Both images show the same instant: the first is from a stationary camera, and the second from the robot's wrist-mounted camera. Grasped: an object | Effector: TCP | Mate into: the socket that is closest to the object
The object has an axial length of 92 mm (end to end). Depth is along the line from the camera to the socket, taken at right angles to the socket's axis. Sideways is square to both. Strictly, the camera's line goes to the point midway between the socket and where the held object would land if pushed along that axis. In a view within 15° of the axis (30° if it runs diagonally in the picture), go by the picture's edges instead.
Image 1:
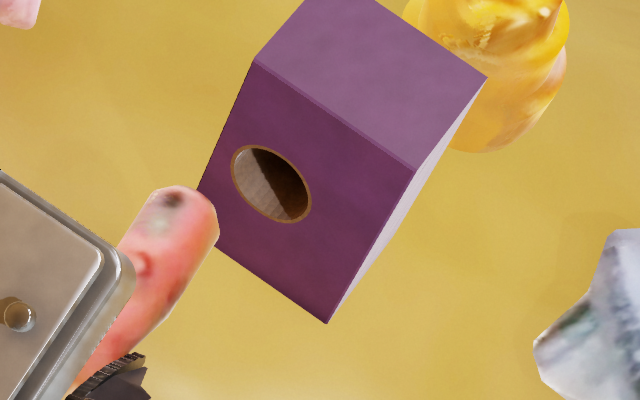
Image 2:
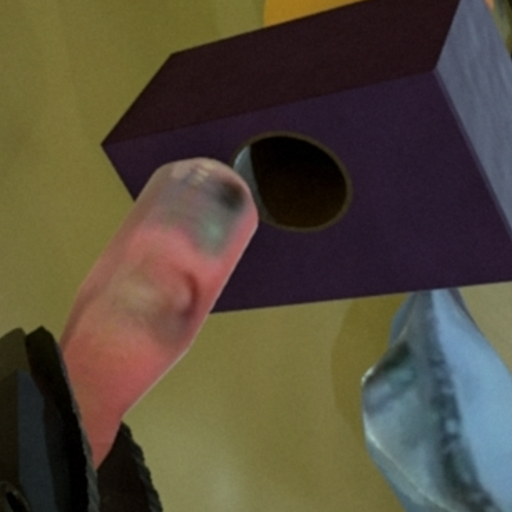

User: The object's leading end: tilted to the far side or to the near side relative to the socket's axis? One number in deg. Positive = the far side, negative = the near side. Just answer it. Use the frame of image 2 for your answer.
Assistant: -9

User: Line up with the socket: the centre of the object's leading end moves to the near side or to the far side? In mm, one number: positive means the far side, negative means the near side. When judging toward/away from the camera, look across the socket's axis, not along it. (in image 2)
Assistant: 5.9

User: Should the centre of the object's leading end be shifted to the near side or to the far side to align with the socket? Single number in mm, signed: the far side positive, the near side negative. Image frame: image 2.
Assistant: 5.9

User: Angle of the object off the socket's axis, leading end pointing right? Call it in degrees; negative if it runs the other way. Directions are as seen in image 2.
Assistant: 1

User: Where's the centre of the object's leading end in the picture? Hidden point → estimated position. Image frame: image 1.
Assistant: (193, 203)

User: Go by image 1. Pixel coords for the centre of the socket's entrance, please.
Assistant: (271, 184)

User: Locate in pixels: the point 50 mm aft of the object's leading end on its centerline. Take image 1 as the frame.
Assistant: (98, 346)

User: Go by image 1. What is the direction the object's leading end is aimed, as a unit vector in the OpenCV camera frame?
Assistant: [0.46, -0.74, 0.49]

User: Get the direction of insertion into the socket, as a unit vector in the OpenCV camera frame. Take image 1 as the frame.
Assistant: [0.50, -0.63, 0.59]

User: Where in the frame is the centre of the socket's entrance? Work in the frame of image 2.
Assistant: (289, 183)

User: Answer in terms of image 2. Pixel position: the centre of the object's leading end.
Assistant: (214, 185)

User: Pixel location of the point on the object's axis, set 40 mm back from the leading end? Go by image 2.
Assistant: (110, 353)

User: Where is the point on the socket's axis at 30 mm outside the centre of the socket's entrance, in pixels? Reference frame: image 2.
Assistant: (240, 283)

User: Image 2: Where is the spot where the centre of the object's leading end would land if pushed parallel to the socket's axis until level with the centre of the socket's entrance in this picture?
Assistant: (245, 134)

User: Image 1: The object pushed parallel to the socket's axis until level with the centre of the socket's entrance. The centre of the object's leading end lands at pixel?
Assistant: (226, 164)
